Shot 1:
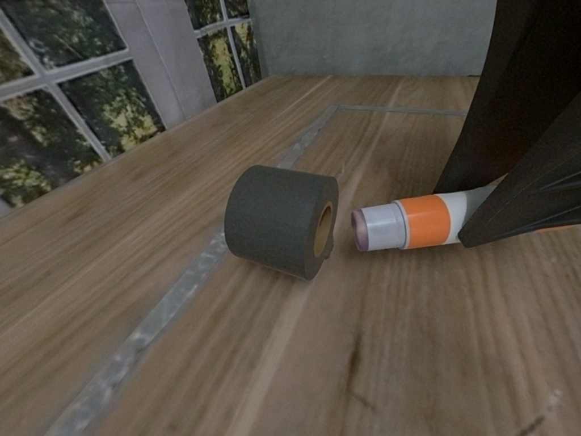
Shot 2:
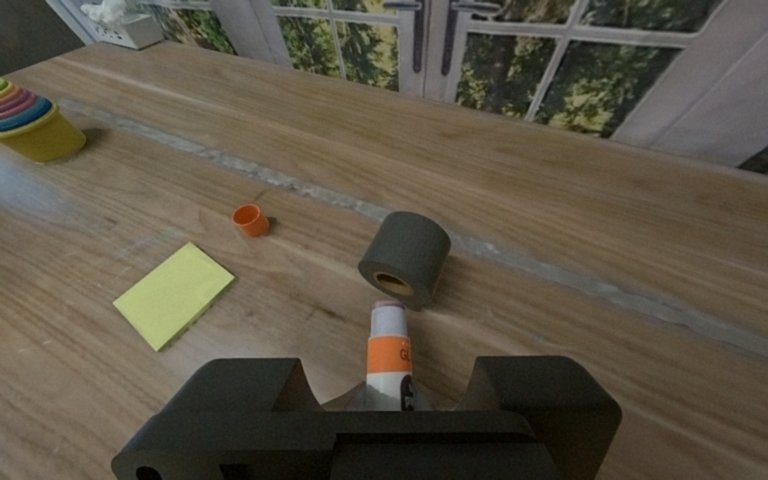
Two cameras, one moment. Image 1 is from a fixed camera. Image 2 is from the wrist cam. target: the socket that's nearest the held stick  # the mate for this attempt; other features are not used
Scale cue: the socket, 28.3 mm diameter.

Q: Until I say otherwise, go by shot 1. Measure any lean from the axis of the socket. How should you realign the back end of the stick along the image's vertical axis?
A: Tilt it down

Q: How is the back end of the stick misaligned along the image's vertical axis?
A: Tilted up

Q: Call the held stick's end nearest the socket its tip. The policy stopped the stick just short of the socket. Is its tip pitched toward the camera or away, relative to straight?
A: Its tip is pitched toward the camera.

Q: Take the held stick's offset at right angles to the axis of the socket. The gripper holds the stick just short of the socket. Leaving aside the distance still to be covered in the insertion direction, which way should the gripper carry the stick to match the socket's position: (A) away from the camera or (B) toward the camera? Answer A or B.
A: B

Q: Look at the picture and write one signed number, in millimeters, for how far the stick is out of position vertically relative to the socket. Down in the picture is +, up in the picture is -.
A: -3 mm

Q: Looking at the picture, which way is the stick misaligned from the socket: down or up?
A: Up

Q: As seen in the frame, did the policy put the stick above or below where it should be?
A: Above
